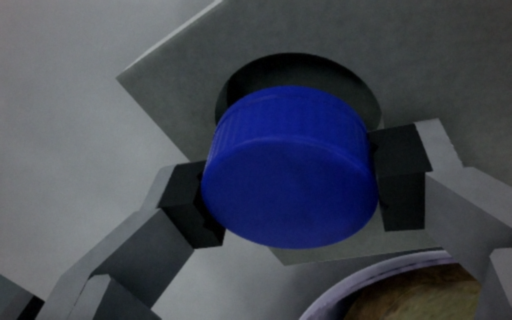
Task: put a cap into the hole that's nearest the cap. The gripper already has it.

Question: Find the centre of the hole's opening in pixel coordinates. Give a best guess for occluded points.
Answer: (294, 132)
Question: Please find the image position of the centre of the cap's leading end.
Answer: (289, 151)
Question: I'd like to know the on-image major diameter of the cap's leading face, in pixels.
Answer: 156 px
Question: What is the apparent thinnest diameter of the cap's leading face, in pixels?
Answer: 115 px
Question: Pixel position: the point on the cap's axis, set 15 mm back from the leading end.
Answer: (286, 195)
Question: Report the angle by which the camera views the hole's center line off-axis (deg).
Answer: 37.4°
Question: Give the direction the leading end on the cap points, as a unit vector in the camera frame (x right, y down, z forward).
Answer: [0.13, -0.69, 0.72]
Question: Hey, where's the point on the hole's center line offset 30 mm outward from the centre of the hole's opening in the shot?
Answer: (270, 220)
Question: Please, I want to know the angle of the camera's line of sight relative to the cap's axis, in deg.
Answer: 42.0°
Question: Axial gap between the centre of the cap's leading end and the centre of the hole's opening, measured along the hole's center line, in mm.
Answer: 5 mm
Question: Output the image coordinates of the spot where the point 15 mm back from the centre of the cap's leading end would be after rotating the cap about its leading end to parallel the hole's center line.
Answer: (278, 192)
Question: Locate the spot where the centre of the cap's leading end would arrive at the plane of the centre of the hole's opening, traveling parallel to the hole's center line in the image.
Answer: (292, 140)
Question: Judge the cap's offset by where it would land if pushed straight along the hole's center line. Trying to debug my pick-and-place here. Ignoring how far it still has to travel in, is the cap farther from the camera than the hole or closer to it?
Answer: Farther
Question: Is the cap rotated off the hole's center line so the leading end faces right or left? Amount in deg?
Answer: Left, 7.0°
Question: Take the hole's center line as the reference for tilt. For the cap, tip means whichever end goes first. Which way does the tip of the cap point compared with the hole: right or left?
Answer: Left
